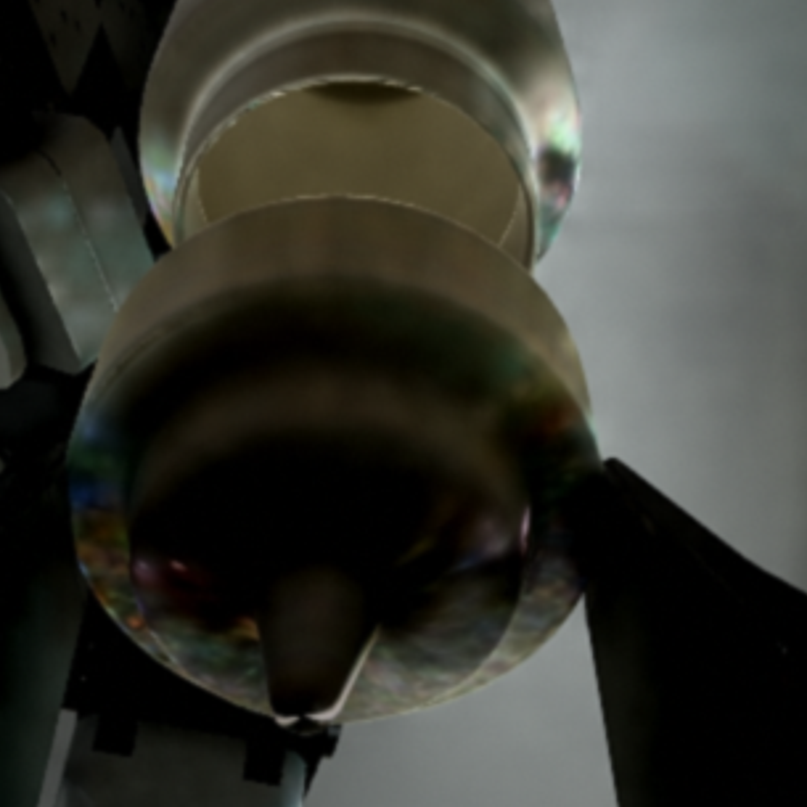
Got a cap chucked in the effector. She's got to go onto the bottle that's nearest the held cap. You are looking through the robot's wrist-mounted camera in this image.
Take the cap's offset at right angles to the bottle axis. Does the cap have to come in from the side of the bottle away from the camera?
Yes

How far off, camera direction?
3.4 mm too far from the camera.

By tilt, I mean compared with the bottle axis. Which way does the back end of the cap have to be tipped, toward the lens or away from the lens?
Away from the lens

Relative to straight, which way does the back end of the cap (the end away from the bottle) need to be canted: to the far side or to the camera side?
Far side

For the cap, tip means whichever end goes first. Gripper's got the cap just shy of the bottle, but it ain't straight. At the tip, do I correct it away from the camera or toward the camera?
Toward

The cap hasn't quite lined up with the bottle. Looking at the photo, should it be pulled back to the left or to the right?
It should be pulled back to the right.
